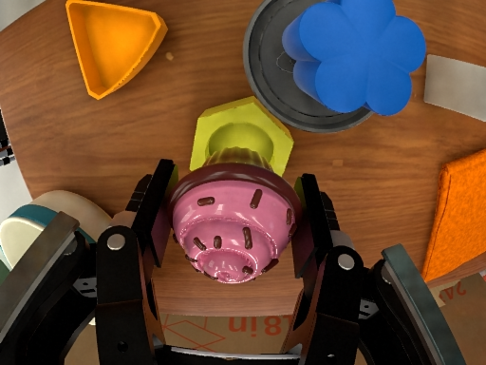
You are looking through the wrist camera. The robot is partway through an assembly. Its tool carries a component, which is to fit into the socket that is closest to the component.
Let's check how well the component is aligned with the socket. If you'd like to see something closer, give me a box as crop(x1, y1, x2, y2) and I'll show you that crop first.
crop(120, 40, 390, 310)
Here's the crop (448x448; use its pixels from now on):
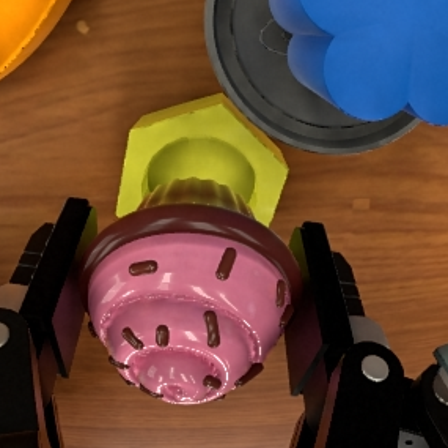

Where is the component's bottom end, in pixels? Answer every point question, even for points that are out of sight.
(194, 226)

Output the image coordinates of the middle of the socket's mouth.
(199, 192)

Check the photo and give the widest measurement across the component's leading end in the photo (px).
120

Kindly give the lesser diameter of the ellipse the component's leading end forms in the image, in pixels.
93

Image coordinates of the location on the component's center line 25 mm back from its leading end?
(189, 295)

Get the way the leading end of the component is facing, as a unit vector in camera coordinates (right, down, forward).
[0.03, -0.66, 0.75]

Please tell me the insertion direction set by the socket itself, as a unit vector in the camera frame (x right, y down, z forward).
[0.04, -0.47, 0.88]

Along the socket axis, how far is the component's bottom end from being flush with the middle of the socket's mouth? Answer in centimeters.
3.0 cm

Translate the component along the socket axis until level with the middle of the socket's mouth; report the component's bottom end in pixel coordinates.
(199, 186)

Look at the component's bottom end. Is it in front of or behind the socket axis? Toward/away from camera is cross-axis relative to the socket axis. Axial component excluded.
In front

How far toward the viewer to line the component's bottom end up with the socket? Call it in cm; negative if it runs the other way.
-0.2

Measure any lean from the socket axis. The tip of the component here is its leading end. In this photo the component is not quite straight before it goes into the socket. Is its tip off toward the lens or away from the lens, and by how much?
Toward the lens, 12.7°

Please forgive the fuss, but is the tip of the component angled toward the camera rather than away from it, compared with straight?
Yes
